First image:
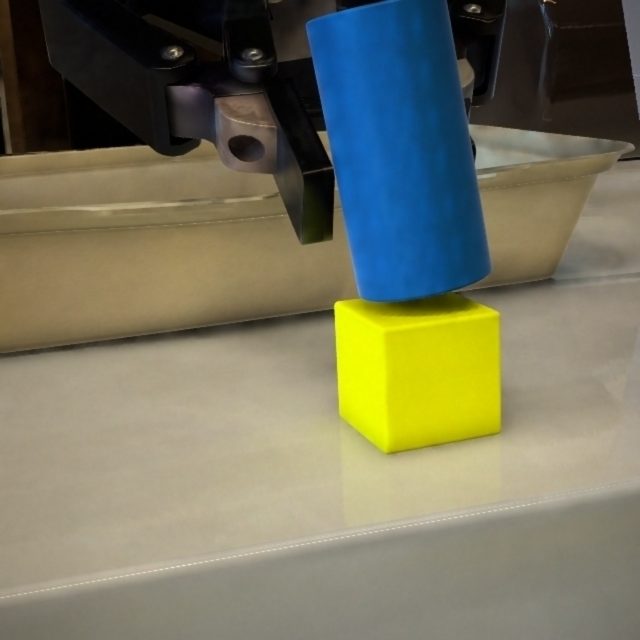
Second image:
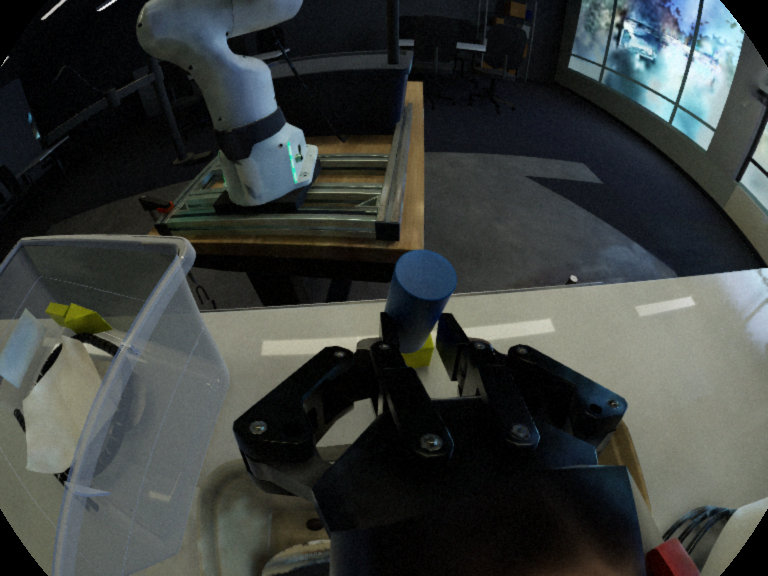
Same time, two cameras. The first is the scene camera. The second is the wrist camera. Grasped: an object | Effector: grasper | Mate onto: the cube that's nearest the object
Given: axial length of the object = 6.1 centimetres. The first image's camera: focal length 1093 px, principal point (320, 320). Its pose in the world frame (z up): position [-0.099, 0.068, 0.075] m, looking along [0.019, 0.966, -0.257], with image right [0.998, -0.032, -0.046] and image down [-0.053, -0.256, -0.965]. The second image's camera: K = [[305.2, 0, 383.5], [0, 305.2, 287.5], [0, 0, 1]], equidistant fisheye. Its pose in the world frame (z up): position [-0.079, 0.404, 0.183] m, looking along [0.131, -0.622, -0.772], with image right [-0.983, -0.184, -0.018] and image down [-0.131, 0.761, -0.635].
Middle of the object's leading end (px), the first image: (425, 284)
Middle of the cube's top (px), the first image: (414, 305)
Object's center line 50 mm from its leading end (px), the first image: (381, 58)
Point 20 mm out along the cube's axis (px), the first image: (412, 216)
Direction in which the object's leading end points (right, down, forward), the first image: [0.21, 0.96, 0.20]
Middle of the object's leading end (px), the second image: (403, 331)
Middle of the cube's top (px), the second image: (408, 331)
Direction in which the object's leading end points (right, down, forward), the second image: [-0.13, 0.56, 0.82]
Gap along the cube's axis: 4 mm
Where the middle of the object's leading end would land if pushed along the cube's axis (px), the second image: (403, 335)
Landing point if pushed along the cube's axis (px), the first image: (426, 301)
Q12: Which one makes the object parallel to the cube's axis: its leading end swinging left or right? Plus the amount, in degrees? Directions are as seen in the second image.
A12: Right, 9 deg
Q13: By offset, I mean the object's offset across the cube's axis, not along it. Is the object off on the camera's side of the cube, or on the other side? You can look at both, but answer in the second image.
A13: the camera's side
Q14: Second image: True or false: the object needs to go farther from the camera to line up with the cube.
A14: True
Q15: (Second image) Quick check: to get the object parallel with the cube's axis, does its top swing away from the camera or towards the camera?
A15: Away
